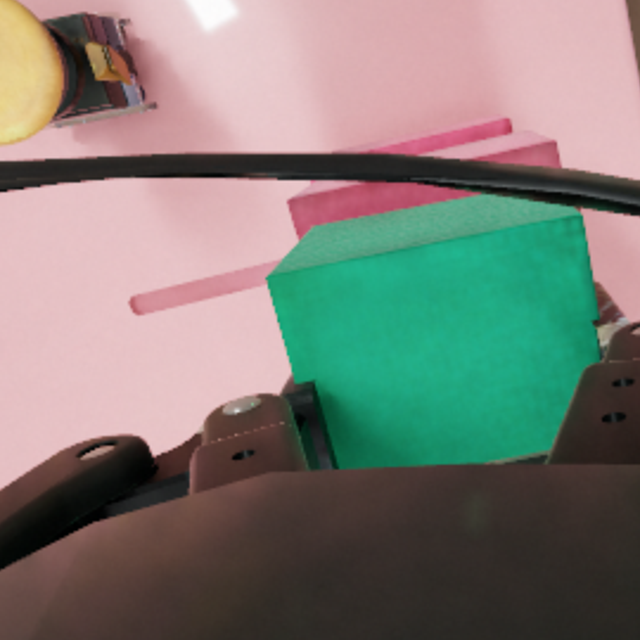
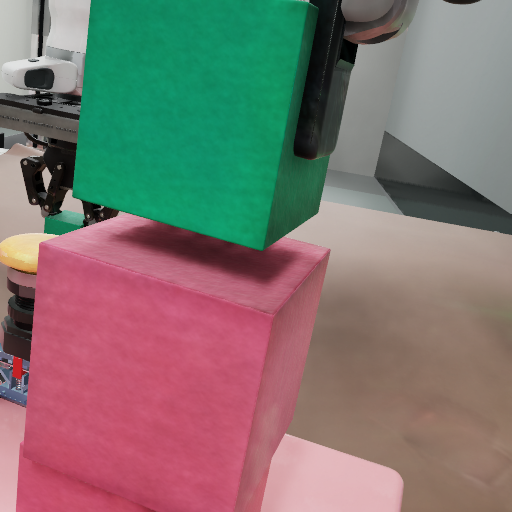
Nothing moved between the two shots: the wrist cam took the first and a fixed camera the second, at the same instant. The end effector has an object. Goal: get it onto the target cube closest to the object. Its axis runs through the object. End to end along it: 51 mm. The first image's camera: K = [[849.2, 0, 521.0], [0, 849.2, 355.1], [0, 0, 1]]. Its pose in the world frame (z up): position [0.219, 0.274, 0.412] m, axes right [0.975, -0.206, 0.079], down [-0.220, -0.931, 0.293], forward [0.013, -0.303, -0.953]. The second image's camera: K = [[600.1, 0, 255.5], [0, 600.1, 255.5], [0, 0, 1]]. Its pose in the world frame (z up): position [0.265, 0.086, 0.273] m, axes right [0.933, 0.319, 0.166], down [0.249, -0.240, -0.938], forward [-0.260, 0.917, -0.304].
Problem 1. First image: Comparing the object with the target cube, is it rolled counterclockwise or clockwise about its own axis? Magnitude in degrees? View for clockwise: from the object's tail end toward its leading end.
clockwise, 2 degrees

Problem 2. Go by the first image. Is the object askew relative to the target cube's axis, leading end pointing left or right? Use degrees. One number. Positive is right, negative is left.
-1
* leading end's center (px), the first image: (453, 315)
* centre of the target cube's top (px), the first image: (453, 303)
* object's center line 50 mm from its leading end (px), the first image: (458, 393)
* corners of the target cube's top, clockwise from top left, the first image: (284, 199), (558, 138), (607, 396), (358, 453)
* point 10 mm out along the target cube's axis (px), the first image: (454, 314)
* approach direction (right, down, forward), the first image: [-0.08, -0.29, 0.95]
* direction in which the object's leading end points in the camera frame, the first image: [-0.09, -0.29, 0.95]
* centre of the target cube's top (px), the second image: (201, 244)
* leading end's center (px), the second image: (206, 206)
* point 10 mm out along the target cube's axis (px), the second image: (206, 209)
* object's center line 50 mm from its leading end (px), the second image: (238, 4)
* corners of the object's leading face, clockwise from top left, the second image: (71, 197), (168, 174), (319, 213), (262, 252)
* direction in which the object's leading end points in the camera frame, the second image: [-0.17, 0.93, 0.31]
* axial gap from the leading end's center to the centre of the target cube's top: 10.7 mm
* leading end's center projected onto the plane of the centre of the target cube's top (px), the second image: (201, 244)
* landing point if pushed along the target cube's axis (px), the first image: (453, 303)
